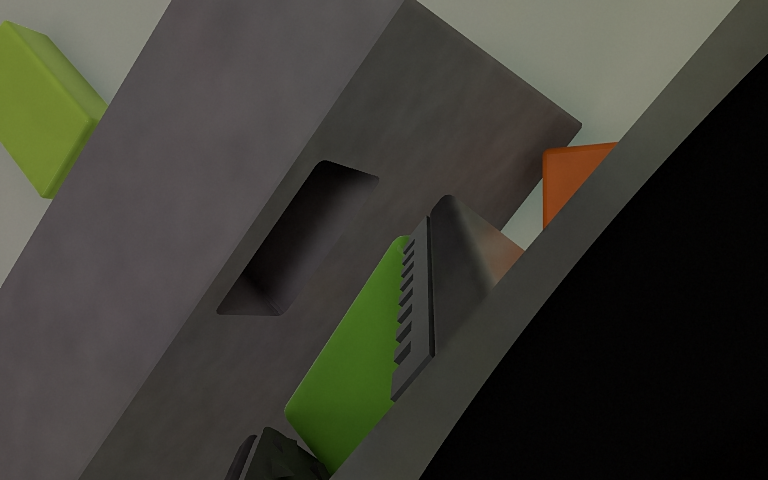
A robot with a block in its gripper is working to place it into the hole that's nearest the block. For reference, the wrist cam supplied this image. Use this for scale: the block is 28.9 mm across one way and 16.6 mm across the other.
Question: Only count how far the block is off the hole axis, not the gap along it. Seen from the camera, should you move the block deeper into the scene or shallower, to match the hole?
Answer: Deeper
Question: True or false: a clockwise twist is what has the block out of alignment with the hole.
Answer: False
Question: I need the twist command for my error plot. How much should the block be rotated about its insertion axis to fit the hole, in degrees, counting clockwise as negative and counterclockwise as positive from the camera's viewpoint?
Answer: -9.3°
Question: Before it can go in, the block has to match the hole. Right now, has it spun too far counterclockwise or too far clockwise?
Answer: counterclockwise
